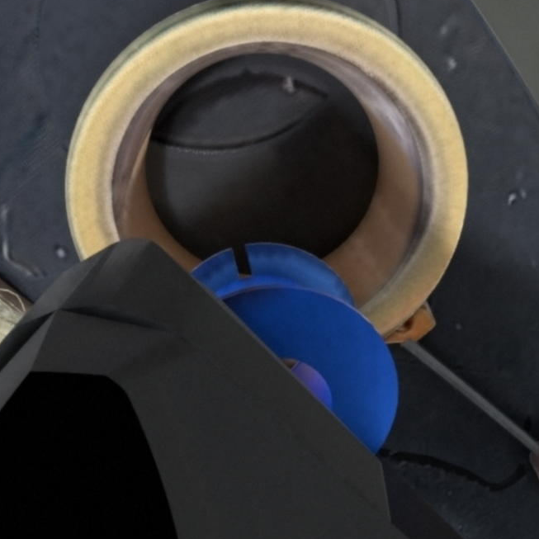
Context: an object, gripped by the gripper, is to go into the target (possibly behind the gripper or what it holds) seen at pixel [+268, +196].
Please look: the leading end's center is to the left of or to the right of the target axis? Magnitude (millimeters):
left, 6 mm
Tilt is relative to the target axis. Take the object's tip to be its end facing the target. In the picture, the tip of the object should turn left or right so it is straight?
right
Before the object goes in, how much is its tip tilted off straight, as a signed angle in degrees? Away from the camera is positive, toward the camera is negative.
+2.7°
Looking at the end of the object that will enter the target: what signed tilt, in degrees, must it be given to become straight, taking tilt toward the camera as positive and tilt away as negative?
2.7°
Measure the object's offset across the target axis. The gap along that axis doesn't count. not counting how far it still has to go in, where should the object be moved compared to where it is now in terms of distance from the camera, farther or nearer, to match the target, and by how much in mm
nearer, 34 mm
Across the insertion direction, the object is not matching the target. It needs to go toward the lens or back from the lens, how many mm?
Toward the lens, 34 mm.
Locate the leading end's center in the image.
(261, 339)
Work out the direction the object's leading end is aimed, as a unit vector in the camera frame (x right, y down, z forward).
[-0.08, -0.42, 0.90]
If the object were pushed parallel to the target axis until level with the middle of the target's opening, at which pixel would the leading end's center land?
(260, 319)
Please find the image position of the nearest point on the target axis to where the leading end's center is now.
(271, 207)
